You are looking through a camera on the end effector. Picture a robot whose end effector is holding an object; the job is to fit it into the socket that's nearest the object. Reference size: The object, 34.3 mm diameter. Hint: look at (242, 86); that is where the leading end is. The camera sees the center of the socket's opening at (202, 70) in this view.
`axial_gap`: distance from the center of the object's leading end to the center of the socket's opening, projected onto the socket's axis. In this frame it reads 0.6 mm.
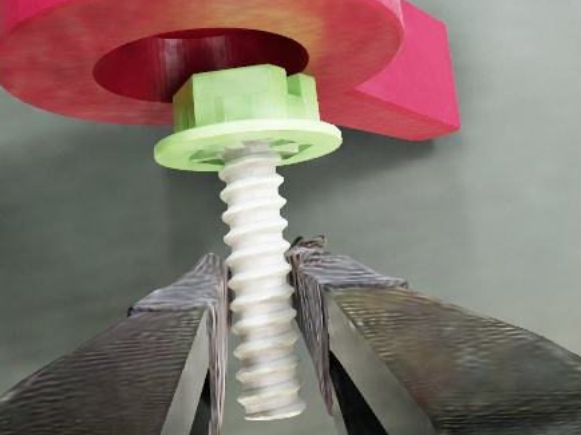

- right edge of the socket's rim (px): (308, 60)
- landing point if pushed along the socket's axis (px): (242, 83)
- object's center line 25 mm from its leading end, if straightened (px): (255, 218)
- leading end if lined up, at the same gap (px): (202, 73)
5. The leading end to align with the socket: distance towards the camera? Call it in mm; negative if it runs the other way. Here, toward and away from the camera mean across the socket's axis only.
9.1
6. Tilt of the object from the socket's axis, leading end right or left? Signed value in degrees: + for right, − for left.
0
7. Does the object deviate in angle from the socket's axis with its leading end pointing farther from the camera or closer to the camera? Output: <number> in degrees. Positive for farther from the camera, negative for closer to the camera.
-2
